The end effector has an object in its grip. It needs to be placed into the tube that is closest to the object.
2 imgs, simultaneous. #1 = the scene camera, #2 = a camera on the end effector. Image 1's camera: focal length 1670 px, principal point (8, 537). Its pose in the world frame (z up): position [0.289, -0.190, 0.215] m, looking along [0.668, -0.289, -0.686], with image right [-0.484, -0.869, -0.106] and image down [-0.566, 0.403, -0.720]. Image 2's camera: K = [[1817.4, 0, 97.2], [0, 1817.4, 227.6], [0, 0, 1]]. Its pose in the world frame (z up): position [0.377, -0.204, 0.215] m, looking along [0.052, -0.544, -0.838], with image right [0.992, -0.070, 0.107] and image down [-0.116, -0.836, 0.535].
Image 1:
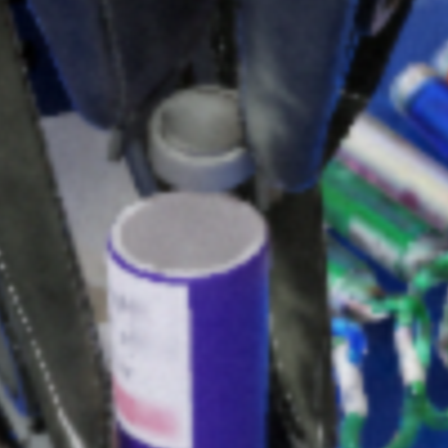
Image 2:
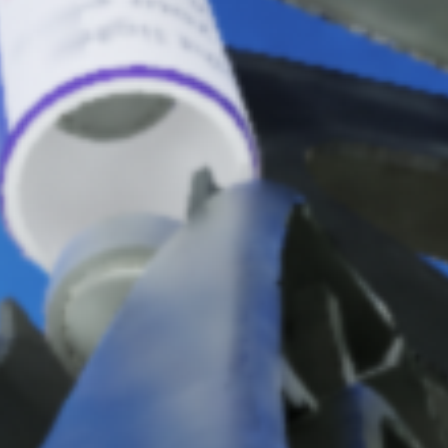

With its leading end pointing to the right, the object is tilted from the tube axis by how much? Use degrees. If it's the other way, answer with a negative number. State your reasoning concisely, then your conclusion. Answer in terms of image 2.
Leading end at (145, 294)
10 mm back along its center line: (123, 413)
If it were straight, that would be at (176, 431)
The difference has a component of 47.2 px to the left
At about 24.31 px/mm, that's 47.2 / 24.31 = 1.9 mm
Its rear end leans asin(1.9 / 10) = 11° that way, so its leading end points to the right
Final answer: 11

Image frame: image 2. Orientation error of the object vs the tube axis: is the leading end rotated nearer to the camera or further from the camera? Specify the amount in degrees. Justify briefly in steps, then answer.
Leading end at (145, 294)
10 mm back along its center line: (123, 413)
If it were straight, that would be at (176, 431)
The difference has a component of 25.1 px nearer to the camera
At about 18.9 px/mm, that's 25.1 / 18.9 = 1.3 mm
Its rear end leans asin(1.3 / 10) = 7° that way, so its leading end points further from the camera
Final answer: 7° further

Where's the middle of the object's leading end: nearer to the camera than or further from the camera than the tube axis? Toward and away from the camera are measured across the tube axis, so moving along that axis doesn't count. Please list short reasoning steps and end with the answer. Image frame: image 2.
Image 2: leading end at (145, 294), tube at (128, 187)
Image 1: leading end at (205, 153), tube at (187, 233)
Let g be the gap along the axis, d the offset away from image 2's camera, and s the offset to the right in image 2
s ≈ -0.4 mm
In image 2 it looks 4.9 mm out along the axis: 0.53 g + 0.85 d = 4.9
In image 1 it looks 5.9 mm out along the axis: 0.83 g + 0.36 d + 0.43 s = 5.9
Solving: g = 6.6 mm, d = 1.6 mm
Final answer: Further
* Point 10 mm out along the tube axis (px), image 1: (183, 119)
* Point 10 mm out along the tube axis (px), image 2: (156, 305)
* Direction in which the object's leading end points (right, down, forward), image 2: [0.11, -0.46, 0.88]
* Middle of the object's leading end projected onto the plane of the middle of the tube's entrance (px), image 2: (128, 219)
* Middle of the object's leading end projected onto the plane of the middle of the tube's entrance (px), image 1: (207, 226)
